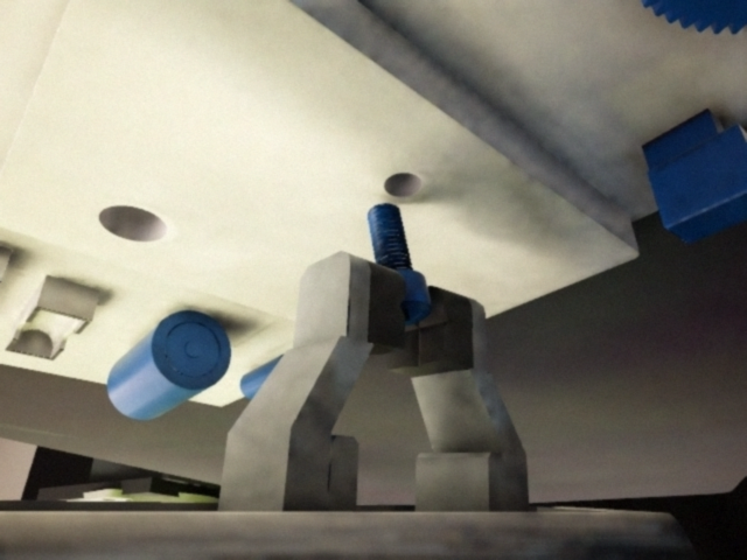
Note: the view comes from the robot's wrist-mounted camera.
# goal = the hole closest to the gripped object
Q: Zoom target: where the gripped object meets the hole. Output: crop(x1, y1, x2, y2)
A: crop(280, 160, 450, 330)
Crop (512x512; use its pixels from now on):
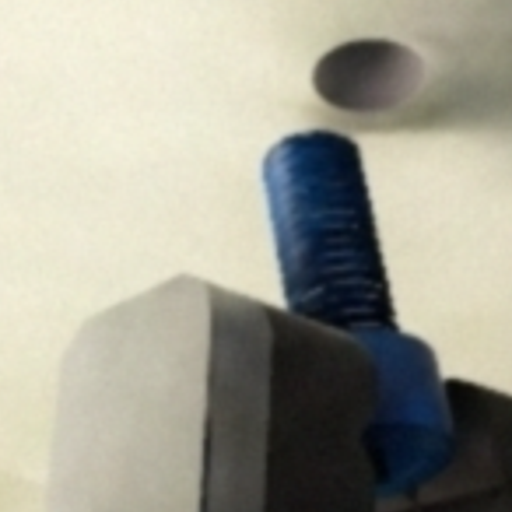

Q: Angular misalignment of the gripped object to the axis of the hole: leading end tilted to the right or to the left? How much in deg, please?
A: 8° left

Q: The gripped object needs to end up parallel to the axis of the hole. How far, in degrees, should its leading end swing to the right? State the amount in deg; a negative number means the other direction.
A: 8

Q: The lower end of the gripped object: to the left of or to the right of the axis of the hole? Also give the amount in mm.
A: 5.0 mm left

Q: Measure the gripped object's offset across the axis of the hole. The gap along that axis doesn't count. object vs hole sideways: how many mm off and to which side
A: 5.0 mm, left

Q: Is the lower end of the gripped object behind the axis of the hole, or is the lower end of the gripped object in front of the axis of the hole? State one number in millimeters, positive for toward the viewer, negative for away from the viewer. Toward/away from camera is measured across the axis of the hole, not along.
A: -3.4

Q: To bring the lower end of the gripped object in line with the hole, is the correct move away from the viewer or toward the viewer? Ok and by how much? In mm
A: 3.4 mm toward

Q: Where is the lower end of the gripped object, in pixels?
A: (310, 158)

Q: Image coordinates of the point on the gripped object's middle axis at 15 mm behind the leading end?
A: (341, 314)

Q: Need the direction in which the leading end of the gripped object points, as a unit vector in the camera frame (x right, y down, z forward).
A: [-0.15, -0.85, 0.50]

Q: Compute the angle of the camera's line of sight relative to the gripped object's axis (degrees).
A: 53

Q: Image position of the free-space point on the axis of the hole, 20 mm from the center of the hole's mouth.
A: (377, 292)

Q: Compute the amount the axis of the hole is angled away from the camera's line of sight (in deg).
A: 51

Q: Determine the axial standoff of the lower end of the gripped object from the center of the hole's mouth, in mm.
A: 5.2

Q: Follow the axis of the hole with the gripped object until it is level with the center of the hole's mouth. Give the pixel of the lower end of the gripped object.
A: (309, 106)
